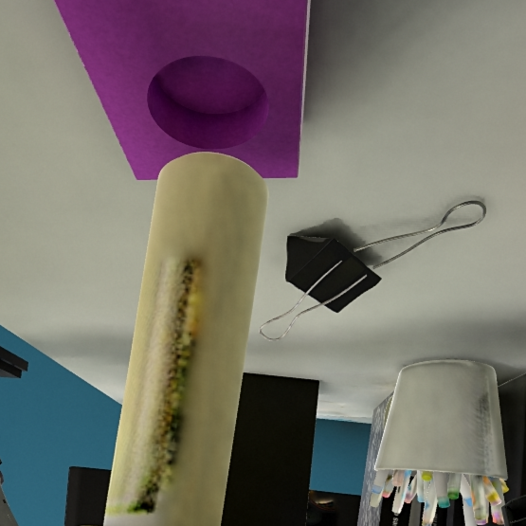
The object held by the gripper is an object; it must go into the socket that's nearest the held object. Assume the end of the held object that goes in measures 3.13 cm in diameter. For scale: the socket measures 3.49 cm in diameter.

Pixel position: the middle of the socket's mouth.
[207, 108]
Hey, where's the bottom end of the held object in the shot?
[211, 182]
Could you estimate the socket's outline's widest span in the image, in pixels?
123 px
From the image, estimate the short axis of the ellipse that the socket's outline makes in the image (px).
92 px
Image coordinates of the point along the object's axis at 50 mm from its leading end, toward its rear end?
[193, 361]
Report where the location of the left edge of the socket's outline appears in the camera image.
[146, 100]
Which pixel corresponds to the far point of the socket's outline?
[204, 148]
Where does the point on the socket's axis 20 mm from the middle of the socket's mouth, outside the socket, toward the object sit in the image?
[200, 175]
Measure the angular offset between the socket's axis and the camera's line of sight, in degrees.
52.3°
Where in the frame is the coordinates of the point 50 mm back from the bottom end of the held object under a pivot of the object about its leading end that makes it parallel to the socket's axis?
[194, 361]
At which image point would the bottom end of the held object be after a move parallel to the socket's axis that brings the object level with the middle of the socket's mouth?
[220, 97]
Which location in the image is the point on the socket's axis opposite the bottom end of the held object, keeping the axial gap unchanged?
[199, 190]
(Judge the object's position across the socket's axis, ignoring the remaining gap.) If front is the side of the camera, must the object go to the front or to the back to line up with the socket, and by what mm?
To the back, 4.5 mm.
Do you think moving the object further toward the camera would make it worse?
Yes
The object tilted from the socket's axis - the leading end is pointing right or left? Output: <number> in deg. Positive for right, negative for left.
0.3
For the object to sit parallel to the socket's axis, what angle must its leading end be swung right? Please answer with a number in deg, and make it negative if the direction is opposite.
-0.3
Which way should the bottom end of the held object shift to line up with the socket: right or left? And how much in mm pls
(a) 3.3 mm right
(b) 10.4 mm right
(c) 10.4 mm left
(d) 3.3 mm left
d
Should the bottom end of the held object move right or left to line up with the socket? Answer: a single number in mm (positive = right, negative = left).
-3.3
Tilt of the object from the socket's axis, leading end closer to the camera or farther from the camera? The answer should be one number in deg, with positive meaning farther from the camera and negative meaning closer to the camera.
-0.1
